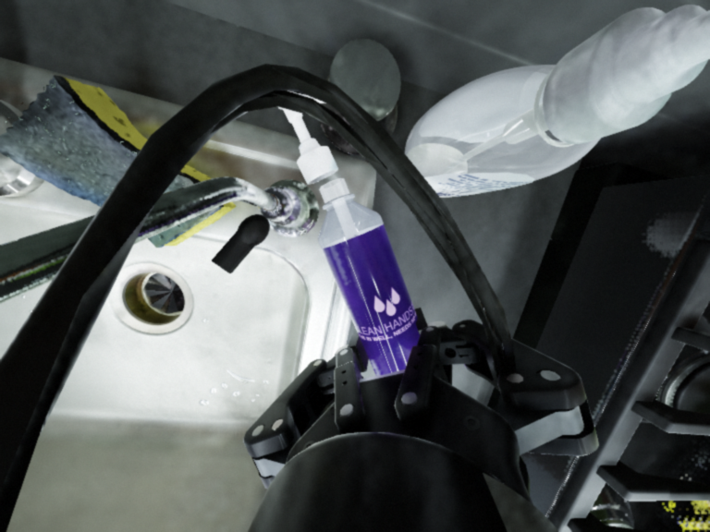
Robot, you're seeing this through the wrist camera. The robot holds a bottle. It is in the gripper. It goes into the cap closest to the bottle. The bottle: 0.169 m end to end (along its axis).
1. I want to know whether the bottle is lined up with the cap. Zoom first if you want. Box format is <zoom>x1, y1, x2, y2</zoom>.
<zoom>240, 130, 400, 290</zoom>
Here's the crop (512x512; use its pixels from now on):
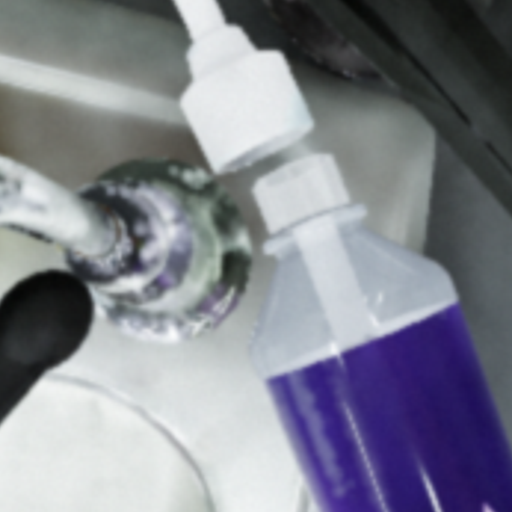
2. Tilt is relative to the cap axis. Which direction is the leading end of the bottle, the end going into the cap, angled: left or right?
right
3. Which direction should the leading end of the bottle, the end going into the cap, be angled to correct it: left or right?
left
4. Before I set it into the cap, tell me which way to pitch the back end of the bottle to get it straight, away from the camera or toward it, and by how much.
Away from the camera by 6°
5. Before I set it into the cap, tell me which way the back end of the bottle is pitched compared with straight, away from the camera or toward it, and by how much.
Toward the camera by 6°
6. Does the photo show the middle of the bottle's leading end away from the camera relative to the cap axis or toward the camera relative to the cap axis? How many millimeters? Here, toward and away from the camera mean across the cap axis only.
Can't tell exactly from this view: probably between 9.0 mm toward and 10.0 mm away. I'd look again from closer, or from another side.
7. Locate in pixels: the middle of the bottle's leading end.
(291, 172)
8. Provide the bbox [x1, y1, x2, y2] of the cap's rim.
[222, 128, 304, 170]
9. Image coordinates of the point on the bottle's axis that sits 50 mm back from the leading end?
(377, 388)
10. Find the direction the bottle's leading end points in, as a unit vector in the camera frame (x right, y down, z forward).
[-0.37, -0.91, -0.19]
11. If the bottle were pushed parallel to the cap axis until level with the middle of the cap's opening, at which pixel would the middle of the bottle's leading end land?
(276, 139)
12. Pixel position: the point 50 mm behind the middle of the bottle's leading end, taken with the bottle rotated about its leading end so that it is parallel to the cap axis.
(386, 379)
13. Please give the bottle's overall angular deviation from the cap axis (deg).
7°
